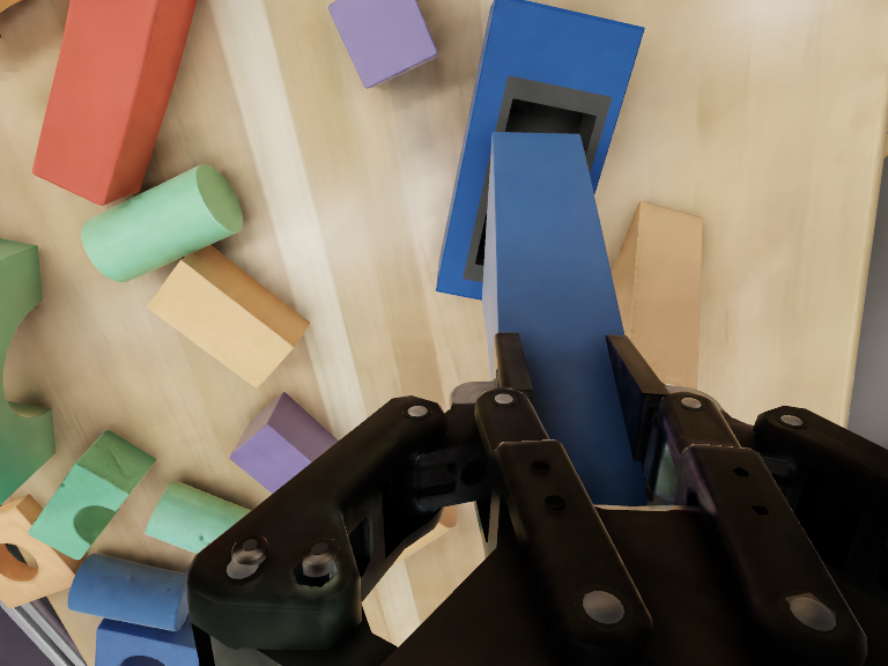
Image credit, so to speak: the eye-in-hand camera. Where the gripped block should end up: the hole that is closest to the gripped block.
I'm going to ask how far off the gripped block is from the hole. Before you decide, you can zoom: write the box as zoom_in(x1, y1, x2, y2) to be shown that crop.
zoom_in(270, 0, 740, 470)
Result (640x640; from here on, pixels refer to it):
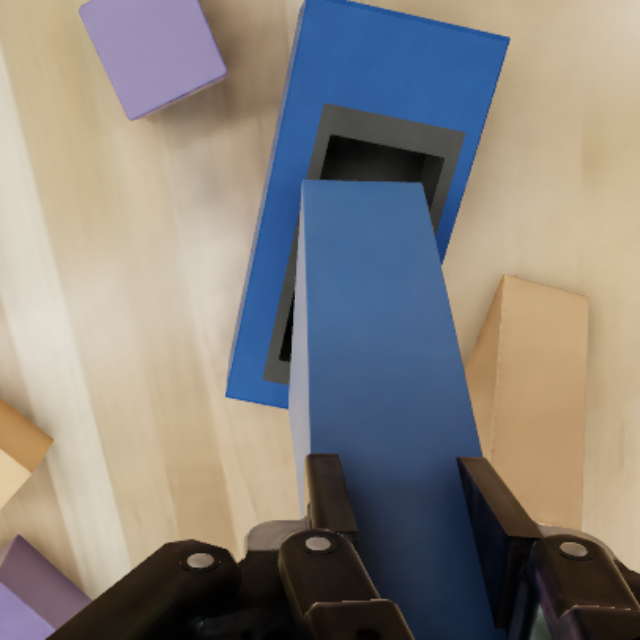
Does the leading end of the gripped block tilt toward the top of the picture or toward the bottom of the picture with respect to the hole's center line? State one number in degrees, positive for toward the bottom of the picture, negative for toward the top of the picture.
+1
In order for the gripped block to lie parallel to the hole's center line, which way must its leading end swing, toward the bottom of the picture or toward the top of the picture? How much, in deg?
up, 1°
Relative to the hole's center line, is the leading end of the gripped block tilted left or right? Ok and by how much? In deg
0°
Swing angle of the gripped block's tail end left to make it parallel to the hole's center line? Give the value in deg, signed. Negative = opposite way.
0
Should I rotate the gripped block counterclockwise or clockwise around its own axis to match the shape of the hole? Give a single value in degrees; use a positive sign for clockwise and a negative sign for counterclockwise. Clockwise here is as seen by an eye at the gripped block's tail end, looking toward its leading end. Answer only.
+9
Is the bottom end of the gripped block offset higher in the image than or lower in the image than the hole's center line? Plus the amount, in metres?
lower, 0.0083 m
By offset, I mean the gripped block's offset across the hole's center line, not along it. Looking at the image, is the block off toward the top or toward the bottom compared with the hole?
It's off toward the bottom of the image.
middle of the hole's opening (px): [357, 264]
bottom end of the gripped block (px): [350, 304]
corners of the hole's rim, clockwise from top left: [330, 132], [445, 157], [381, 380], [278, 359]
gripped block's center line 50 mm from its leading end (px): [372, 344]
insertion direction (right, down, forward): [0.02, -0.40, 0.91]
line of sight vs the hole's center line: 13°
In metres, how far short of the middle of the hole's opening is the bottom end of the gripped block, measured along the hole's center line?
Hard to tell from nearly end-on: about 0.0000 to 0.0290 m. A look from the side would settle it.
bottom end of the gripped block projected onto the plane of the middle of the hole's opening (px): [342, 288]
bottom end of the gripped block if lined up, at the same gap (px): [366, 278]
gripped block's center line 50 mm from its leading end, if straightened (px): [372, 348]
